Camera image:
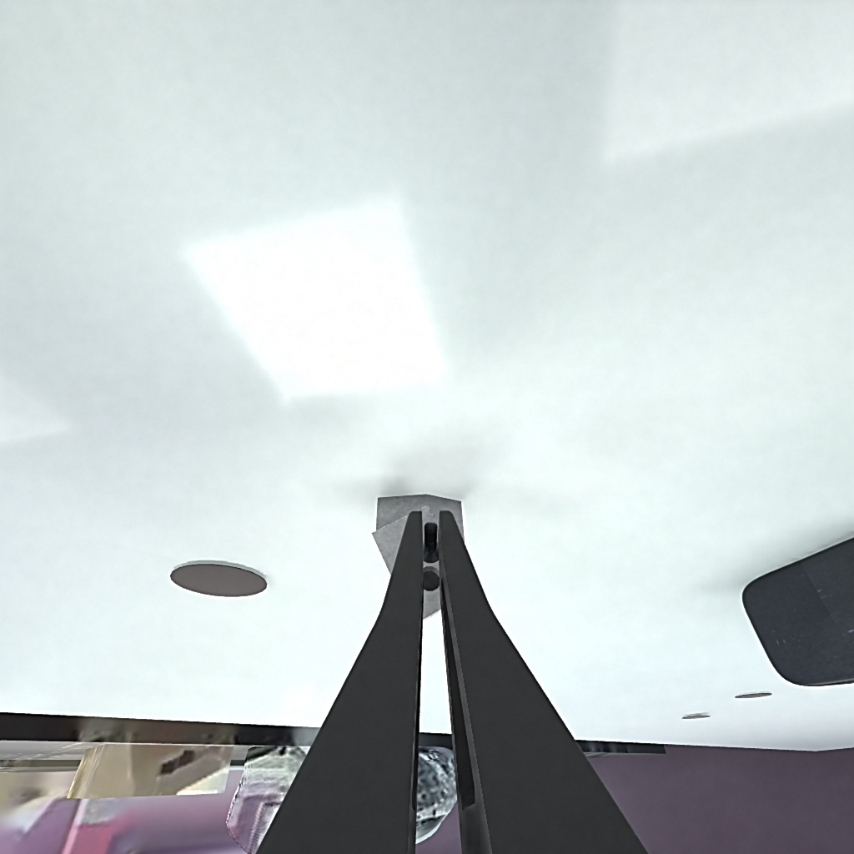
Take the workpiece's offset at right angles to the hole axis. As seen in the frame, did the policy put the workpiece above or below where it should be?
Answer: Above
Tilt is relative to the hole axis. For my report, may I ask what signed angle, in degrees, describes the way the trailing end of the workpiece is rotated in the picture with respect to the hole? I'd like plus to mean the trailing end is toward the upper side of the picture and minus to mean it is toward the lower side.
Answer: +11°
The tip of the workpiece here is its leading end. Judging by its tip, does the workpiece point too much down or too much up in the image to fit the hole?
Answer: down
